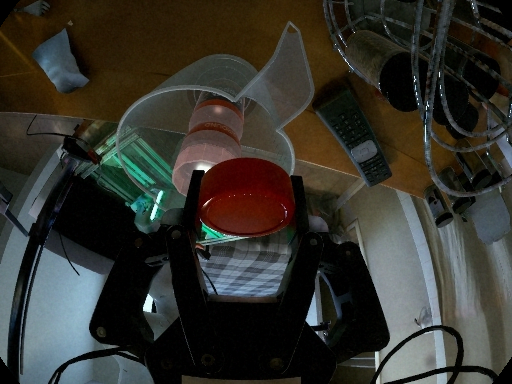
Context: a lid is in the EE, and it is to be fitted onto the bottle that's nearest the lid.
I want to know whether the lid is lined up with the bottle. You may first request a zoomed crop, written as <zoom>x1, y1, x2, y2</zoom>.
<zoom>120, 10, 420, 310</zoom>
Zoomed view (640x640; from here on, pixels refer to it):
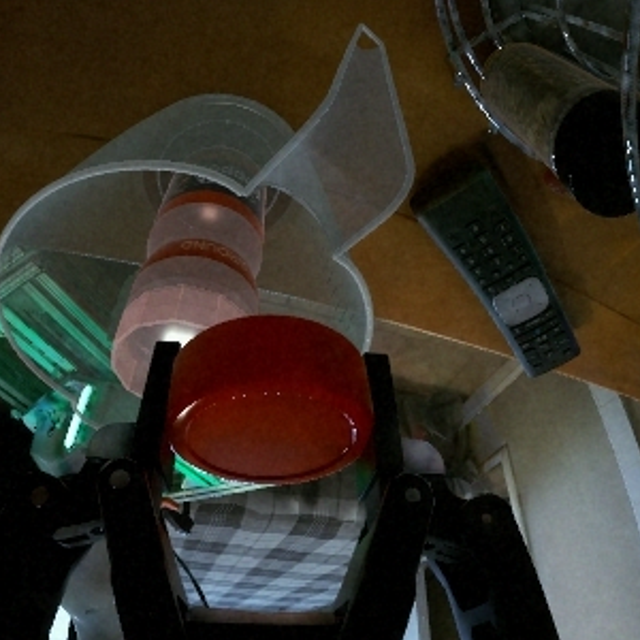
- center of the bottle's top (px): (180, 371)
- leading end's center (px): (268, 383)
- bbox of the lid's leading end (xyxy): [171, 312, 366, 434]
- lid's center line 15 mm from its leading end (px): (268, 429)
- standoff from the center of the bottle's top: 14 mm
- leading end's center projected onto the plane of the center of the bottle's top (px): (270, 346)

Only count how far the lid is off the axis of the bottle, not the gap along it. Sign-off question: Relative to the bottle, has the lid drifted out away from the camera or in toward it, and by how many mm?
In toward the camera, 18 mm

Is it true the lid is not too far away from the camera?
Yes

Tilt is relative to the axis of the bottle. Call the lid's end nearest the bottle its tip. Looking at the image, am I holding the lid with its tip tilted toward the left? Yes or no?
Yes

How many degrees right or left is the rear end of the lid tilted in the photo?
1.6° right.
